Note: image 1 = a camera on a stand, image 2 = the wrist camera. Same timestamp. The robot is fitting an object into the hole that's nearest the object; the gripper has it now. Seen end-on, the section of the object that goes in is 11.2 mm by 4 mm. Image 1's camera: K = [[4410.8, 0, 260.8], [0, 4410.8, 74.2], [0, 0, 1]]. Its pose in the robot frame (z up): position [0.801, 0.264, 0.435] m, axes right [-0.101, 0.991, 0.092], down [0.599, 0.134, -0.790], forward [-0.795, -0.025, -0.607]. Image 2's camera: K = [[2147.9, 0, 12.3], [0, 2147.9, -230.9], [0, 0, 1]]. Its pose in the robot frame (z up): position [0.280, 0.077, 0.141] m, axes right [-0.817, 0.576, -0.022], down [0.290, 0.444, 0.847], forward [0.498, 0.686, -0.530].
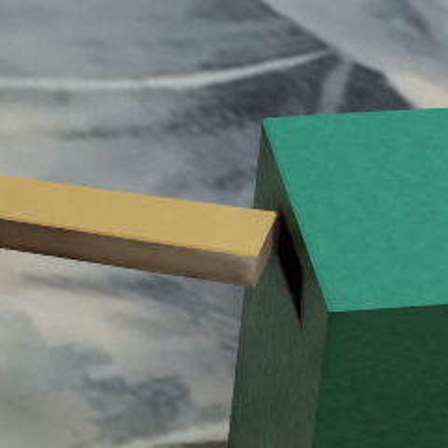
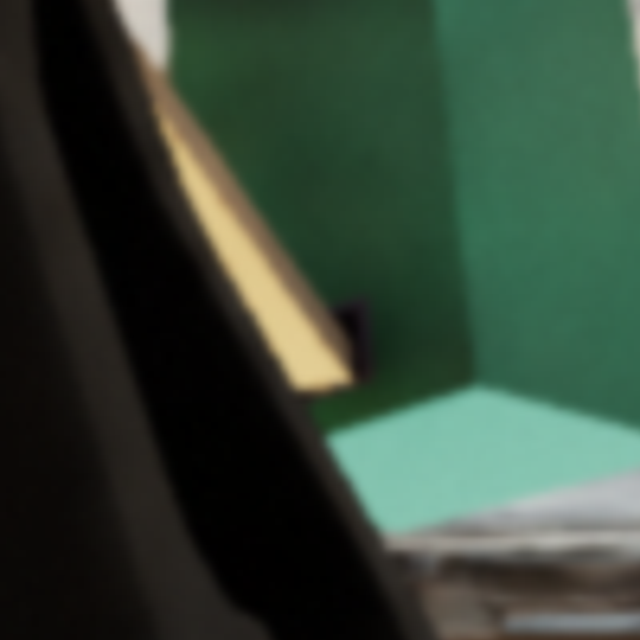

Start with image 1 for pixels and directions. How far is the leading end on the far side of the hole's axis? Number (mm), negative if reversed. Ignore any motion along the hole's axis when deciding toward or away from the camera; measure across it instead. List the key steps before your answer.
Image 1: leading end at x=266, y=249, hole at x=290, y=265
Image 2: leading end at x=293, y=371, hole at x=307, y=359
Let g be the gap along the axis, d the offset away from image 1's camera, and s the offset downward in image 1
s ≈ -2.3 mm
In image 1 it looks 2.9 mm out along the axis: 0.97 g + 0.22 d = 2.9
In image 2 it looks 1.4 mm across the axis (down is positive): -0.9 d - 0.44 s = 1.4
Solving: g = 3.1 mm, d = -0.4 mm
=> -0.4
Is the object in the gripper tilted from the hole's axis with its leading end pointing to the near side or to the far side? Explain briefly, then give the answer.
If it were straight, the object would be seen about 77° from end-on
It's seen about 104° from end-on
Its tail end leans 104 - 77 = 27° to the far side, so its leading end points to the near side
=> near side
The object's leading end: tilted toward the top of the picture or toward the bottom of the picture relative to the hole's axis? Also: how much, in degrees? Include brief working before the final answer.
Leading end at x=266, y=249
30 mm back along its center line: x=40, y=218
If it were straight, that would be at x=31, y=264
The difference has a component of 46.6 px toward the top of the picture
At about 7.97 px/mm, that's 46.6 / 7.97 = 5.8 mm
Its tail end leans asin(5.8 / 30) = 11° that way, so its leading end points toward the bottom of the picture
=> down, 11°
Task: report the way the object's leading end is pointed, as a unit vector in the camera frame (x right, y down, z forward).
[0.96, 0.12, -0.26]
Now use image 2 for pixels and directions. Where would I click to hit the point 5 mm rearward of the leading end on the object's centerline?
x=276, y=348
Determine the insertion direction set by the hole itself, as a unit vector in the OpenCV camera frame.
[0.80, 0.33, 0.50]
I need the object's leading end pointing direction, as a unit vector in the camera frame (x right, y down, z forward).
[0.41, 0.61, 0.68]
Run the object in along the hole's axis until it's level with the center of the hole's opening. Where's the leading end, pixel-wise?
x=317, y=377
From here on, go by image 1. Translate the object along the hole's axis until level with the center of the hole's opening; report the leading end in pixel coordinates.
x=290, y=247
